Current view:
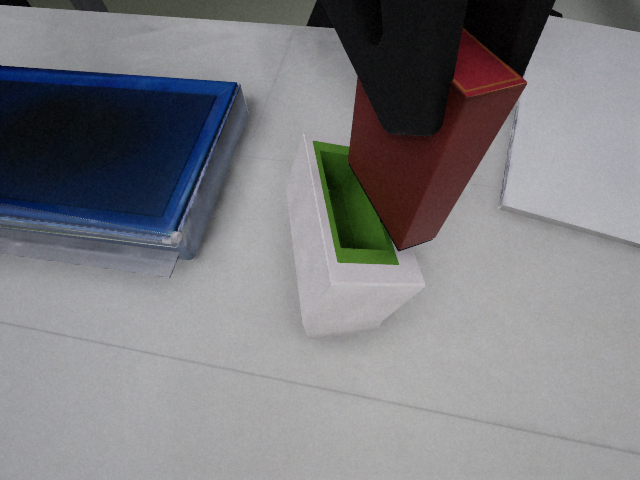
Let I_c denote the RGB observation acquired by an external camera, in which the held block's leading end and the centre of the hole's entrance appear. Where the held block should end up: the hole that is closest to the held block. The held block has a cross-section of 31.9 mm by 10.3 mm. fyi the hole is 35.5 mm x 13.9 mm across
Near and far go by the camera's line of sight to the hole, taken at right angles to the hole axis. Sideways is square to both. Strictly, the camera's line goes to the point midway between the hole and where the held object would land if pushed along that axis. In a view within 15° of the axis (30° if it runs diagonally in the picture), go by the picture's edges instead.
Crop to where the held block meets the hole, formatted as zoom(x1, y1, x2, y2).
zoom(230, 90, 460, 320)
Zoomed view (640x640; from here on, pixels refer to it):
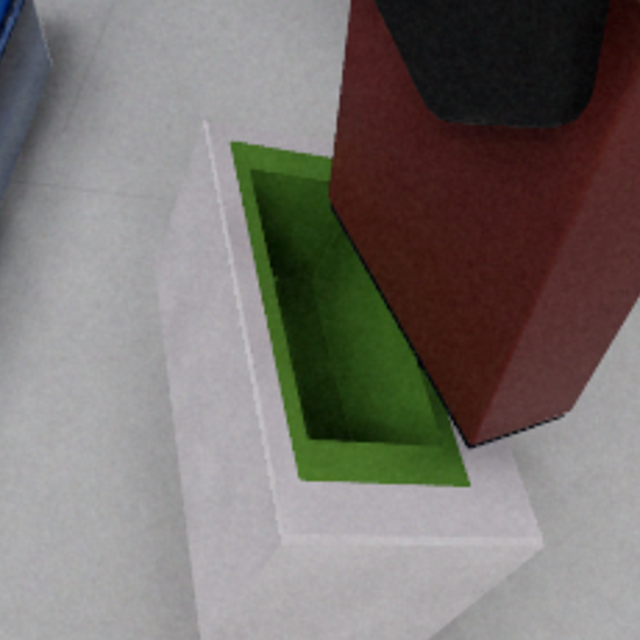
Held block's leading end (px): x=437, y=304
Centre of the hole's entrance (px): x=338, y=296
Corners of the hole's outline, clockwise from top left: x=248, y=168, x=362, y=186, x=443, y=446, x=307, y=439
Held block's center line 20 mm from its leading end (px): x=484, y=147
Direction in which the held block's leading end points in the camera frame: [-0.01, 0.52, 0.86]
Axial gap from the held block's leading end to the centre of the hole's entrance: 4.7 mm
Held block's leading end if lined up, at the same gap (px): x=357, y=265
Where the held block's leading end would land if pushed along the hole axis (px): x=416, y=334
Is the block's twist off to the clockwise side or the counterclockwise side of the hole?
counterclockwise
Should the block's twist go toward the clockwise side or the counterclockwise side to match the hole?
clockwise
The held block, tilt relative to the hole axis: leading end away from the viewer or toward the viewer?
Away
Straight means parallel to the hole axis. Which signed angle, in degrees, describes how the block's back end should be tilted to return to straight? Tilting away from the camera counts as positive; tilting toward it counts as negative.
+13°
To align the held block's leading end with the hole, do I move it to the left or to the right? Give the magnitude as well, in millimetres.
Left, 8.7 mm
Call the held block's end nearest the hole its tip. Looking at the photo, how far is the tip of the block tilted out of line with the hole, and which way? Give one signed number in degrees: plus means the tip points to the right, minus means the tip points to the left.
13°
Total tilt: 18°
